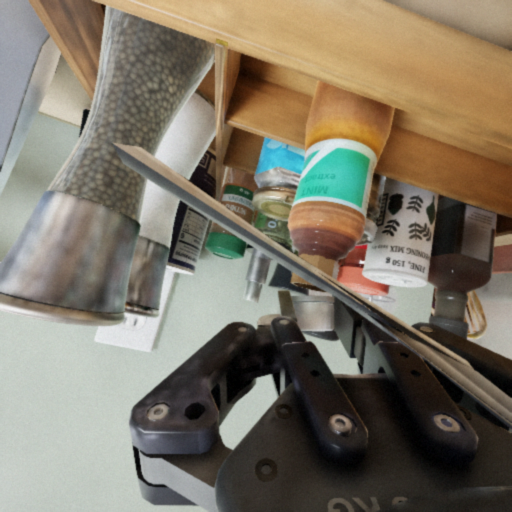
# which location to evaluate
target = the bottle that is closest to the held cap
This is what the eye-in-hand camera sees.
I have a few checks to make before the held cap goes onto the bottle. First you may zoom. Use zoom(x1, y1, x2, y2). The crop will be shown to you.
zoom(250, 240, 350, 340)
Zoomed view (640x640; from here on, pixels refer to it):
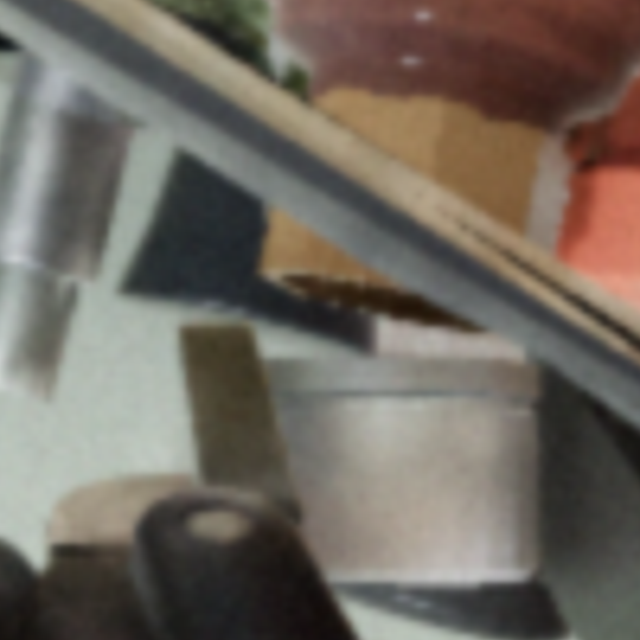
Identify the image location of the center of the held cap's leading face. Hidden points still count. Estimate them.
[378, 367]
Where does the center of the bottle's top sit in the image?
[395, 304]
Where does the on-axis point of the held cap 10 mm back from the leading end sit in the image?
[382, 473]
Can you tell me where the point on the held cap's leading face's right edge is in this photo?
[541, 366]
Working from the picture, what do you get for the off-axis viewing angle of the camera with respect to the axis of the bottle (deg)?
83
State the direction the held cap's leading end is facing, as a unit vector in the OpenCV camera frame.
[0.01, -0.97, 0.22]
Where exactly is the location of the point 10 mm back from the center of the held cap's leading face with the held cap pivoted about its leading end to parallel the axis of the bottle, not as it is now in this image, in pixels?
[357, 470]
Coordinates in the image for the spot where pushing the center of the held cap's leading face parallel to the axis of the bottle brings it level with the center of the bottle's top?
[388, 319]
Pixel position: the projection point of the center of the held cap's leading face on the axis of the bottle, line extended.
[384, 355]
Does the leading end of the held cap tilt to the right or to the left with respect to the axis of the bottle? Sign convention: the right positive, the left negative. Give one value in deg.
-13
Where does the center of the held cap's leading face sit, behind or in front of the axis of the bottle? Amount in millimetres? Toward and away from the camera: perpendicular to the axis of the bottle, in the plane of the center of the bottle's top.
Unclear from this view: probably between 6 mm behind and 26 mm behind. A closer look or another angle would help.
